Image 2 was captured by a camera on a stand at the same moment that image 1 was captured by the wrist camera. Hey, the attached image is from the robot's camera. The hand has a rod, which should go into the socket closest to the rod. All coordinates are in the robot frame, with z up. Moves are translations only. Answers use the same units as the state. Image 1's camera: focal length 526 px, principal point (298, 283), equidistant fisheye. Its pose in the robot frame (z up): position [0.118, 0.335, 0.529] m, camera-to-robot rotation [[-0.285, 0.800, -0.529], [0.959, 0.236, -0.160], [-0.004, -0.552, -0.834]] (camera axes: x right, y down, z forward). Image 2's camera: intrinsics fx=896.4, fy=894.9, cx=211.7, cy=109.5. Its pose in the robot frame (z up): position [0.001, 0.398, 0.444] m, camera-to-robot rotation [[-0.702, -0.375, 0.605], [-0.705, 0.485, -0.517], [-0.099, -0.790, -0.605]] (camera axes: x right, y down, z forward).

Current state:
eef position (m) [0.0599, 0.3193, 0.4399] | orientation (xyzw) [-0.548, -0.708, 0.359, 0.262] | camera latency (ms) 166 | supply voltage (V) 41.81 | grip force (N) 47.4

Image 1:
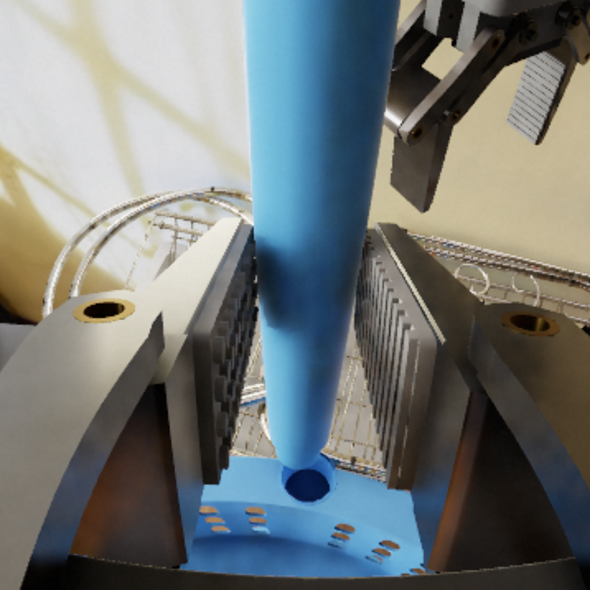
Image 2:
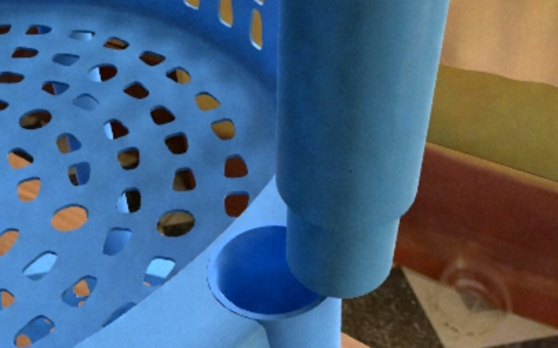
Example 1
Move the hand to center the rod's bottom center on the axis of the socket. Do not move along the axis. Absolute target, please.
[0.0689, 0.3258, 0.4399]
